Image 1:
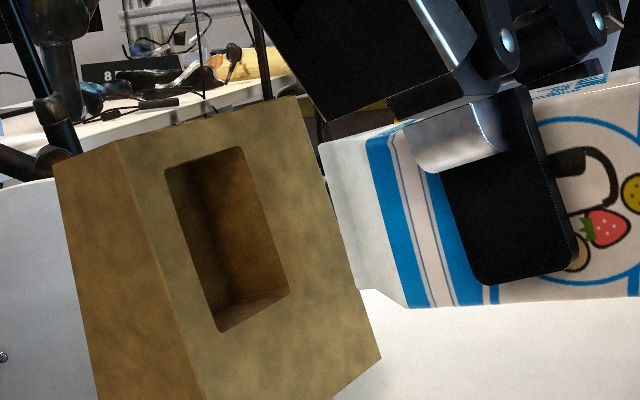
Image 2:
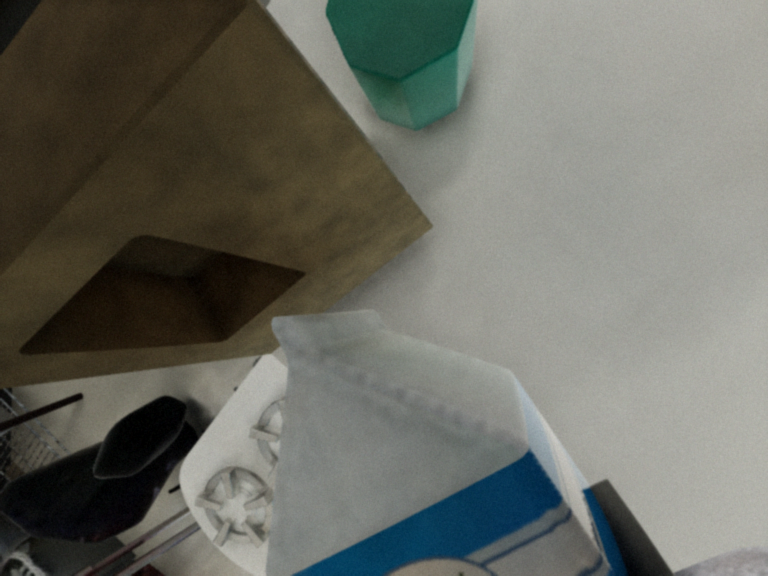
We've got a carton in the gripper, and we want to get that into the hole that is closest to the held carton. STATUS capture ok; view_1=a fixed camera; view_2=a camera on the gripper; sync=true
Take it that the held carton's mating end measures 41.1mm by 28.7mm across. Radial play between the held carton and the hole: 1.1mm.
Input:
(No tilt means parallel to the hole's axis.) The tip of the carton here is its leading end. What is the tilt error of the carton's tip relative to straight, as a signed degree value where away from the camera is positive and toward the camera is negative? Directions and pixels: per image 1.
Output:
+2°
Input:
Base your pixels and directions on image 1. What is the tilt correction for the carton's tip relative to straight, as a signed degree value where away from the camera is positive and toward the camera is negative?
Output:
-2°
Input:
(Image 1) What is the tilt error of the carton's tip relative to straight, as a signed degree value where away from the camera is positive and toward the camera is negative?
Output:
+2°
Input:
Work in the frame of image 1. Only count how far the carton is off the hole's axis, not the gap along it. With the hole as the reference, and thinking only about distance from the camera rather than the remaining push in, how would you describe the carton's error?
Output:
Further from the camera than the target
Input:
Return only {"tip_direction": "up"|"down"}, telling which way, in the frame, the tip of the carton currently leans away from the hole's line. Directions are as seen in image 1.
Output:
{"tip_direction": "up"}
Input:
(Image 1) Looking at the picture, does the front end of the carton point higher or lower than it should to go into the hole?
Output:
higher
